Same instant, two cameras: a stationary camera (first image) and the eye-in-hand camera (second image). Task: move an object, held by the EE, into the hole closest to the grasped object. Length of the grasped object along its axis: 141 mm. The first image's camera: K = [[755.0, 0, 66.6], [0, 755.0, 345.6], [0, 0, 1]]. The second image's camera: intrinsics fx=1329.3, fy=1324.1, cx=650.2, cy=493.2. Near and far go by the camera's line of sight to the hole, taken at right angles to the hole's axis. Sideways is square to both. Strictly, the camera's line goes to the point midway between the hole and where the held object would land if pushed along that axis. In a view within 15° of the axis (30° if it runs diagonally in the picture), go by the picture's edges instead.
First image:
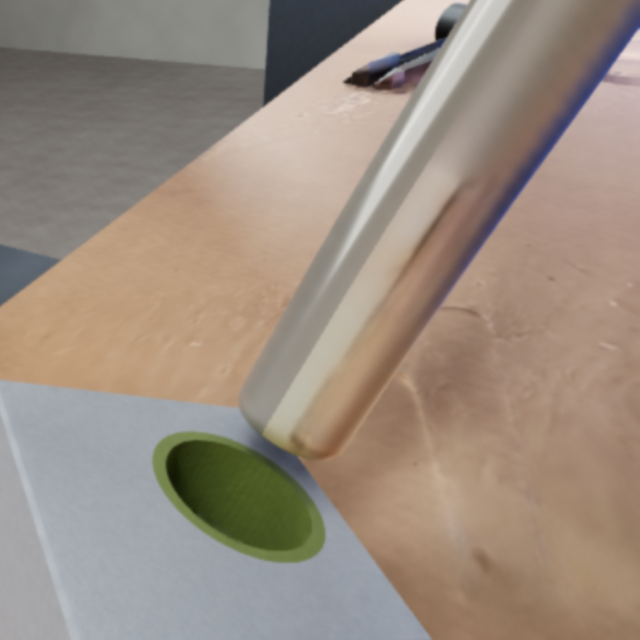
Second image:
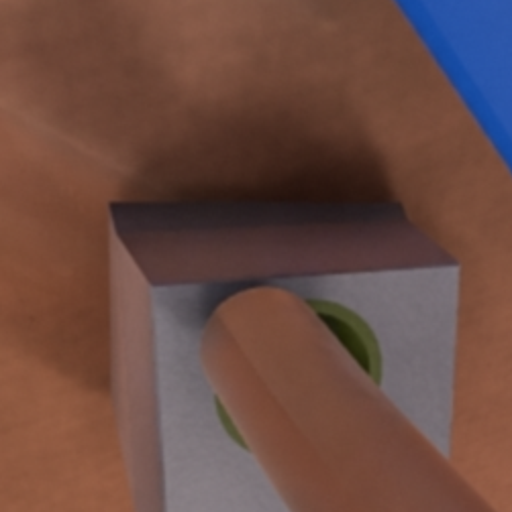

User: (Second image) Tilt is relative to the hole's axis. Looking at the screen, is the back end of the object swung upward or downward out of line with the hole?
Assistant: upward

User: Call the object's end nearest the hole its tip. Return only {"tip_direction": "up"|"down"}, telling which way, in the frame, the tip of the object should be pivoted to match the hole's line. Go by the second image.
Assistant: {"tip_direction": "up"}

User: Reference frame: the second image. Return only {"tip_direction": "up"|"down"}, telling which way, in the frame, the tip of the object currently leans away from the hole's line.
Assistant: {"tip_direction": "down"}

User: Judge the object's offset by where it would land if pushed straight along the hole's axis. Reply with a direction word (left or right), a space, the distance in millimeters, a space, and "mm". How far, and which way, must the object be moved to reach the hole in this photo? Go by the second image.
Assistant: right 7 mm

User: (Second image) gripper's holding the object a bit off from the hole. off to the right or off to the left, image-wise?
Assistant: to the left

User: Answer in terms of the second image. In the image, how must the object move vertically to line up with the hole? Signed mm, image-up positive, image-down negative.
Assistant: -12 mm

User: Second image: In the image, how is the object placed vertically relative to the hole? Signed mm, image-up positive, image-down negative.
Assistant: +12 mm

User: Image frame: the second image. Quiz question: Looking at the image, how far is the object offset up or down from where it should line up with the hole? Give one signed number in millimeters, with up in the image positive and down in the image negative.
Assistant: +12 mm
